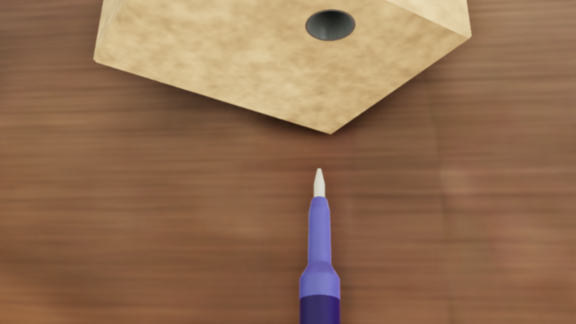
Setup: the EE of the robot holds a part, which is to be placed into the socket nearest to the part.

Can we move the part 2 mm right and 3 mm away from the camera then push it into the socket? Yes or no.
No. That move goes the wrong way. Swing the part's back end 6° away from the camera, pivoting on its leading end. Shift the part 2 mm right and 3 mm toward the camera. Then push it straight in.

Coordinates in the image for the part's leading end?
(319,169)

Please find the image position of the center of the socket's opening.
(330,25)

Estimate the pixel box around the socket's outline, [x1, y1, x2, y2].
[307, 11, 352, 39]

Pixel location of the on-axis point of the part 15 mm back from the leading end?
(319,265)

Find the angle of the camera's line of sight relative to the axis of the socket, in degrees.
52°

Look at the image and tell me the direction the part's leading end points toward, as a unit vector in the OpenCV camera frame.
[0.02, -0.86, 0.51]

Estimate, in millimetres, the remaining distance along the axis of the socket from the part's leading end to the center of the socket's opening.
24 mm

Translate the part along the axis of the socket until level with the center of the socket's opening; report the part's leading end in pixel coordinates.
(317,38)
